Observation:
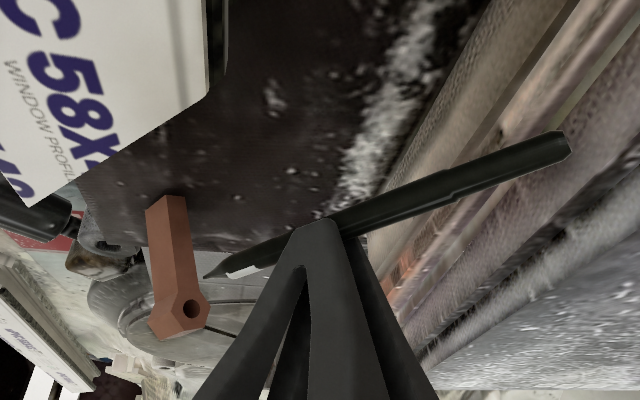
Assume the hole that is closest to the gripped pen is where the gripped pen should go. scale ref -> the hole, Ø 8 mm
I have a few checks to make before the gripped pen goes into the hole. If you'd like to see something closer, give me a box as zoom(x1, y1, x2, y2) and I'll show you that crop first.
zoom(90, 210, 230, 350)
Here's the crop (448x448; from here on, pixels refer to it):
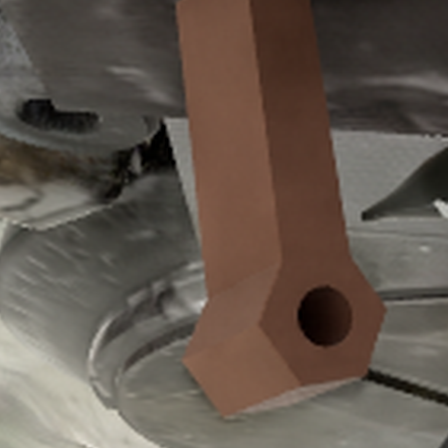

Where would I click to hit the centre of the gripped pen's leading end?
x=366, y=216

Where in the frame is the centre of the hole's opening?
x=325, y=316

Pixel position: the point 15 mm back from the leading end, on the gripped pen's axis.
x=441, y=188

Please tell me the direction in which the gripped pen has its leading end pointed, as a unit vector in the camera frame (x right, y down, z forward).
[-0.75, 0.33, 0.57]

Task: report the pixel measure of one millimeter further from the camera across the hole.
6.8

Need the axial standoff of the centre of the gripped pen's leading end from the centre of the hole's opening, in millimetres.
19 mm

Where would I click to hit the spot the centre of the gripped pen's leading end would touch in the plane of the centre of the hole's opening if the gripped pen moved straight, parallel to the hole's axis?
x=284, y=257

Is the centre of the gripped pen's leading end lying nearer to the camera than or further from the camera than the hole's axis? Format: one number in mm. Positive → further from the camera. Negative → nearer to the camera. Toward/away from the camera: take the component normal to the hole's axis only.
-2

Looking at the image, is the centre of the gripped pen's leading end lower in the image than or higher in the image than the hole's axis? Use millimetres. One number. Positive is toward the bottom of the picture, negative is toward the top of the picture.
-9

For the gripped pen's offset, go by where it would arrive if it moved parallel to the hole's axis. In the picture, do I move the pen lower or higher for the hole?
Move it lower in the picture.

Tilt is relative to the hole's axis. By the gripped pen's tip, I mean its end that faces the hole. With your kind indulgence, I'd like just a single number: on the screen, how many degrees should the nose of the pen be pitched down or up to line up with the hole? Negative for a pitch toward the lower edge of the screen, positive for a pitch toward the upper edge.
-4°

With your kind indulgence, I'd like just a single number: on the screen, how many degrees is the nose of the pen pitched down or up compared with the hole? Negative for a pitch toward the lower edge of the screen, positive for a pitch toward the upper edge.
+4°
